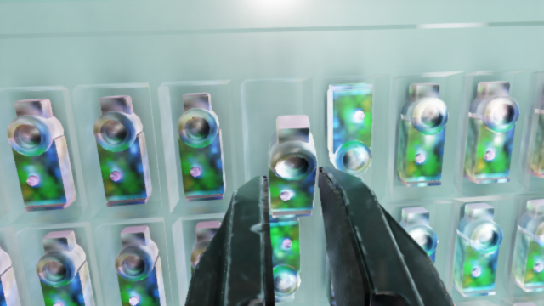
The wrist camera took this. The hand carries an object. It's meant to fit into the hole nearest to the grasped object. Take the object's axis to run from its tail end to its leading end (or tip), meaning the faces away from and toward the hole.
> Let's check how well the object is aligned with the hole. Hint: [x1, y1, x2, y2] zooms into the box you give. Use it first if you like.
[100, 0, 400, 300]
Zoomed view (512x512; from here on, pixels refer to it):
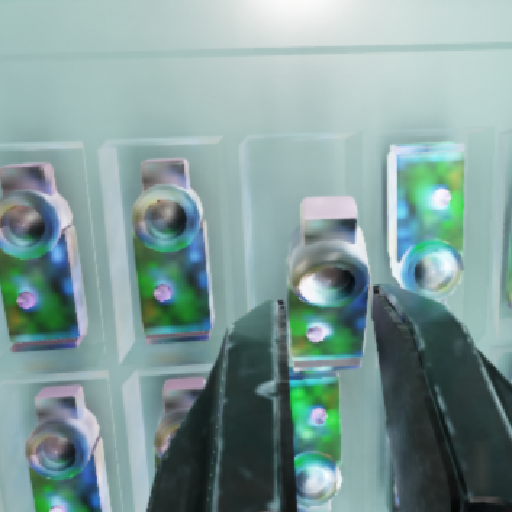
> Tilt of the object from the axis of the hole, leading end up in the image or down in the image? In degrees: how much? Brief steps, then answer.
Leading end at [325, 272]
10 mm back along its center line: [330, 318]
If it were straight, that would be at [334, 288]
The difference has a component of 32.7 px down in the image
At about 6.3 px/mm, that's 32.7 / 6.3 = 5.2 mm
Its tail end leans asin(5.2 / 10) = 31° that way, so its leading end points up in the image
So: 31 deg up
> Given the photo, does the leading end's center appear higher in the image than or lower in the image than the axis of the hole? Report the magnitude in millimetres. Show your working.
Leading end at [325, 272], hole at [304, 247]
Gap along the axis ≈ 10.4 mm
Pushed straight in, it lands at [317, 257]
Its miss has a component of 10.4 px down in the image
Scale that way ≈ 5.39 px/mm
Offset = 10.4 / 5.39 = 1.9 mm
So: 1.9 mm lower
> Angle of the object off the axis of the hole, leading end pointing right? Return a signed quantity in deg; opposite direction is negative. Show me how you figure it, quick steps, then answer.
Leading end at [325, 272]
10 mm back along its center line: [330, 318]
If it were straight, that would be at [334, 288]
The difference has a component of 2.3 px left
At about 6.52 px/mm, that's 2.3 / 6.52 = 0.4 mm
Its tail end leans asin(0.4 / 10) = 2° that way, so its leading end points right
So: 2
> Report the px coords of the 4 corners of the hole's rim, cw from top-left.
[238, 134], [362, 130], [363, 350], [249, 357]
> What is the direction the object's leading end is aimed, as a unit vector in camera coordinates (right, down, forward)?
[-0.04, -0.70, 0.71]
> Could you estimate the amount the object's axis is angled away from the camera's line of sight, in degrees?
46
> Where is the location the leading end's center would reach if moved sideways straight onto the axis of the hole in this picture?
[310, 261]
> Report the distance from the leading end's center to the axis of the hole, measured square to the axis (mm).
3.1
